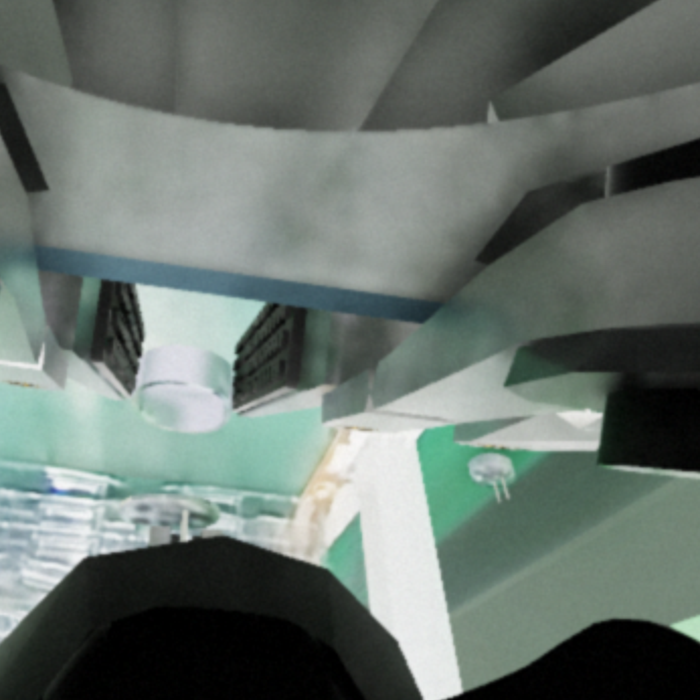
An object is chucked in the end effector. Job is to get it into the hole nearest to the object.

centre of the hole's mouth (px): (181, 408)
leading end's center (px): (169, 510)
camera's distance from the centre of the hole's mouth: 14.8 cm
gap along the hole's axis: 28.8 mm
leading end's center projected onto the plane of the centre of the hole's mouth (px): (181, 412)
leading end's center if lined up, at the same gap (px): (169, 506)
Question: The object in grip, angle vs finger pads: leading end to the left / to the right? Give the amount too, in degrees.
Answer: Unclear from this view: probably between 6° left and 28° right. A closer look or another angle would help.
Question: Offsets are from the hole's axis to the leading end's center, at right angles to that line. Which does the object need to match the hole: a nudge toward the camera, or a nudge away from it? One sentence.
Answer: It needs a nudge toward the camera.
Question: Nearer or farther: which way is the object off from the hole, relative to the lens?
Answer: Farther
